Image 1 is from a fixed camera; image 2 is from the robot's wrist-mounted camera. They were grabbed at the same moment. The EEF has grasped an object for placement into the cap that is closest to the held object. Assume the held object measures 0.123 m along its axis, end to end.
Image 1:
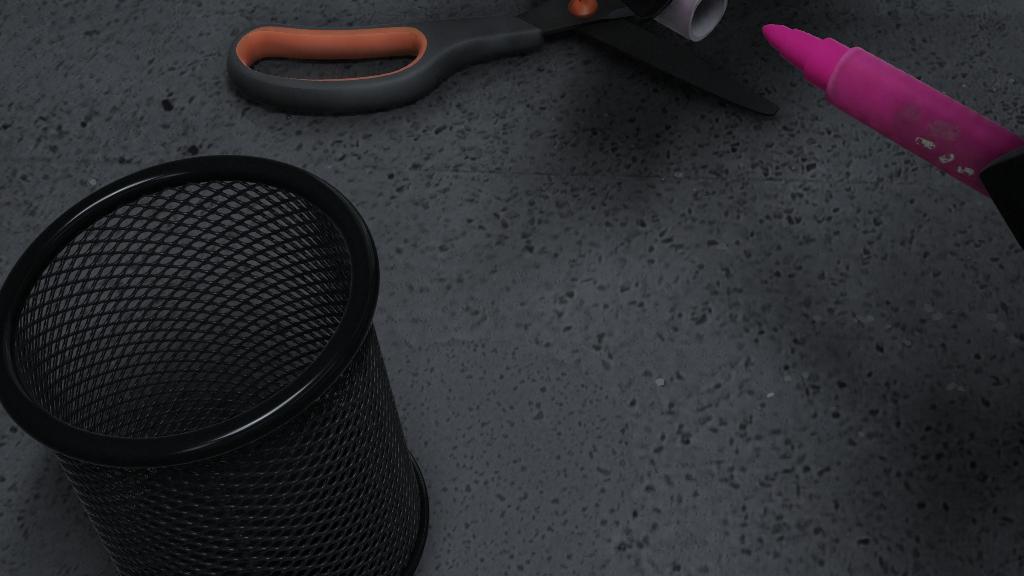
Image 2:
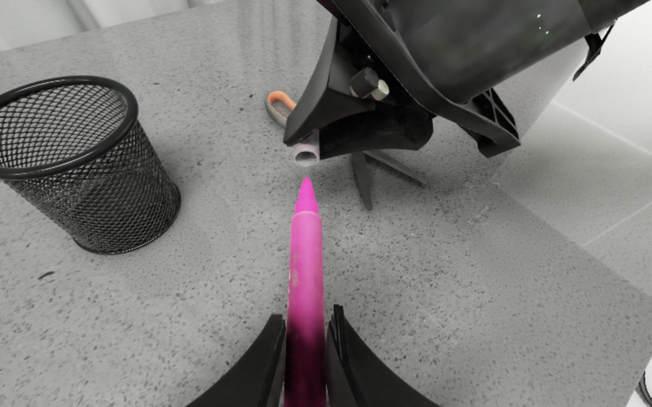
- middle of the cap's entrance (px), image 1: (707, 13)
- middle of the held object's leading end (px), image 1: (763, 27)
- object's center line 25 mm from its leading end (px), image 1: (844, 74)
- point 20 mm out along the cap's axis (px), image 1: (768, 48)
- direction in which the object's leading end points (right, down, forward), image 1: [-0.70, -0.52, 0.50]
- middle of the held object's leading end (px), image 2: (306, 177)
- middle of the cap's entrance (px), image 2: (306, 158)
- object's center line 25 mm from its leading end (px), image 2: (306, 218)
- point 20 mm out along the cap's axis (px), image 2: (306, 186)
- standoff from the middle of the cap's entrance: 0.0179 m
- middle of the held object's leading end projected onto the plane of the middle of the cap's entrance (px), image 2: (306, 152)
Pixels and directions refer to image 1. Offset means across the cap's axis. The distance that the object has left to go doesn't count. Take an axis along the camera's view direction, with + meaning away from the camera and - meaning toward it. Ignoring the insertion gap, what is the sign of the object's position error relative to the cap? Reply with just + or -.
-
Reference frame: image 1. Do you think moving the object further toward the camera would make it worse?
Yes
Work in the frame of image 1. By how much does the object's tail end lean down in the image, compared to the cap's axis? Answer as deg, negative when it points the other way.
1
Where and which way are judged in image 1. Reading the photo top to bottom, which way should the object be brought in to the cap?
Toward the bottom
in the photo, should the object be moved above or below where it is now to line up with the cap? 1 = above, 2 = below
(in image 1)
2
